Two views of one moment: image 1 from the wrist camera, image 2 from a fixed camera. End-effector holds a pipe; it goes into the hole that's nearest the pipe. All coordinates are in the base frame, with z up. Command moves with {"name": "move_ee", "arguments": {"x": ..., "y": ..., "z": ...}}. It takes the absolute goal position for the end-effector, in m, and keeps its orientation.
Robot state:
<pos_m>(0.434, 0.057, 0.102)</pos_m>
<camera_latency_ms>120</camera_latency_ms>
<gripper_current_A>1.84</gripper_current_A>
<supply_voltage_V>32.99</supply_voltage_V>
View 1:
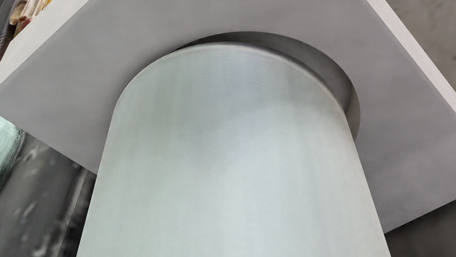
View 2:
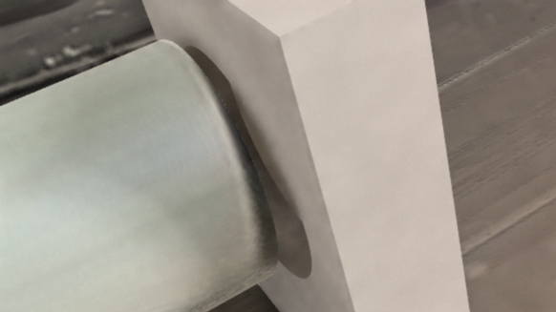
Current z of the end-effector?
0.102 m
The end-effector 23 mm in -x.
{"name": "move_ee", "arguments": {"x": 0.411, "y": 0.057, "z": 0.102}}
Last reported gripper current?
1.84 A
